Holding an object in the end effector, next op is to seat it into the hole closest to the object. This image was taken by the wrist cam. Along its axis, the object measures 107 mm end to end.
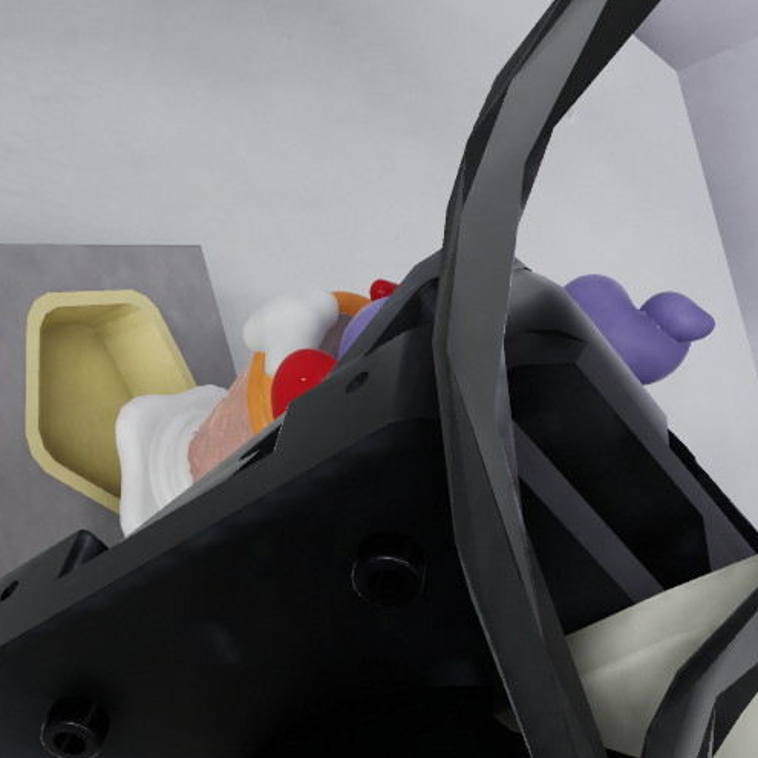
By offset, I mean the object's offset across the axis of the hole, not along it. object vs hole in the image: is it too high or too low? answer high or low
low
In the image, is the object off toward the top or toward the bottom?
Bottom
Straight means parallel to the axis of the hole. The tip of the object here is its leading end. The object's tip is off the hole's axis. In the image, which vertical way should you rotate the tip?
Up
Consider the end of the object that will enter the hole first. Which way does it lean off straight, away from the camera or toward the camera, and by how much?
Away from the camera, 4.2°
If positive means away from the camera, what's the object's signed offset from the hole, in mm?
+3.0 mm
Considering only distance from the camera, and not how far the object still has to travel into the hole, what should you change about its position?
Move it closer to the camera
